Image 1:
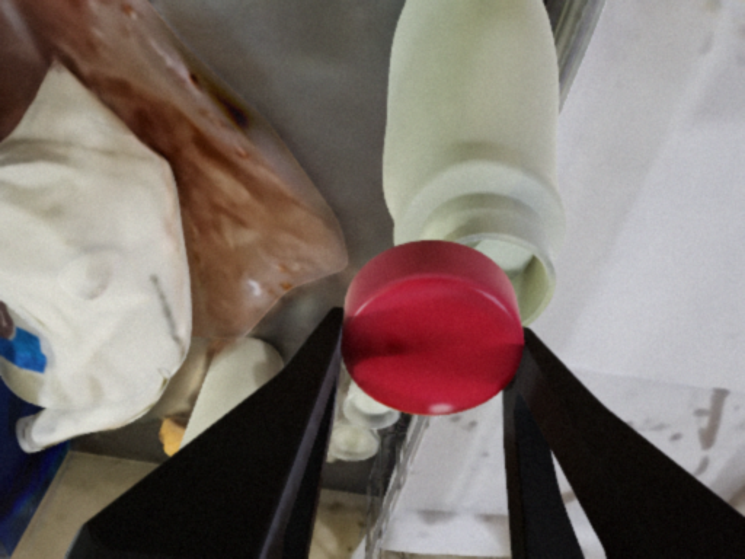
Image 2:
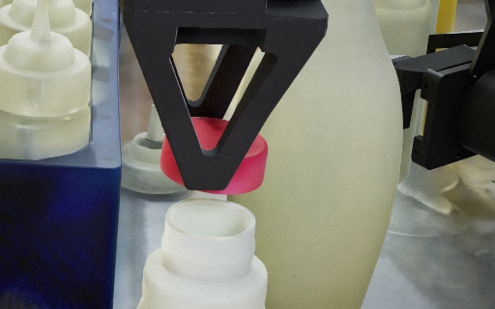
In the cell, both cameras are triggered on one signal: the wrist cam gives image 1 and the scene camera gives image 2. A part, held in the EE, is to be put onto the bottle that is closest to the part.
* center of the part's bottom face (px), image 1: (429, 313)
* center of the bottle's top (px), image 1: (486, 290)
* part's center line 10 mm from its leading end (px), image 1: (430, 342)
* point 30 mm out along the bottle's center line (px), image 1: (499, 385)
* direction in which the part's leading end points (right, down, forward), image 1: [0.06, -0.55, 0.83]
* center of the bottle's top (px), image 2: (210, 217)
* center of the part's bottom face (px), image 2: (211, 171)
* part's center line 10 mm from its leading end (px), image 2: (215, 146)
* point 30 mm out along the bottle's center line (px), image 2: (217, 142)
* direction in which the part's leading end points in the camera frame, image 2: [-0.17, 0.90, 0.40]
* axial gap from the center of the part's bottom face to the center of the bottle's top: 11.8 mm
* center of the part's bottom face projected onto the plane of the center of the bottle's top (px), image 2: (208, 200)
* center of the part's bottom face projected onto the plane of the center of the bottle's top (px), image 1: (429, 280)
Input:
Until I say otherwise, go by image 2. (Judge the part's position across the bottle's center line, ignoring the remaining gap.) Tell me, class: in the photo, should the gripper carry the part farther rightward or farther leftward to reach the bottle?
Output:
It should carry it farther rightward.
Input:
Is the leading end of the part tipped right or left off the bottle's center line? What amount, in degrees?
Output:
4.7 deg left
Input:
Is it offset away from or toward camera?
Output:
Away
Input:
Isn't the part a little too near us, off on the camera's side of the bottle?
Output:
No
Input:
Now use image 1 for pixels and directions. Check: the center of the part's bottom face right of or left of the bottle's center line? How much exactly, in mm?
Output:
13.3 mm left
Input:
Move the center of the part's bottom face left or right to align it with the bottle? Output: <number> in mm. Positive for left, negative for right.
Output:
-13.3
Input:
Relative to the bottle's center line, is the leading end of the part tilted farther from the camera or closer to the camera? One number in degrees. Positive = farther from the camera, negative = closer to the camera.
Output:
4.7
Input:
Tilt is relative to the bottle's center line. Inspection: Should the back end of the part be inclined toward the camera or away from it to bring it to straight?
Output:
The back end should be inclined 4.7° away from the camera.
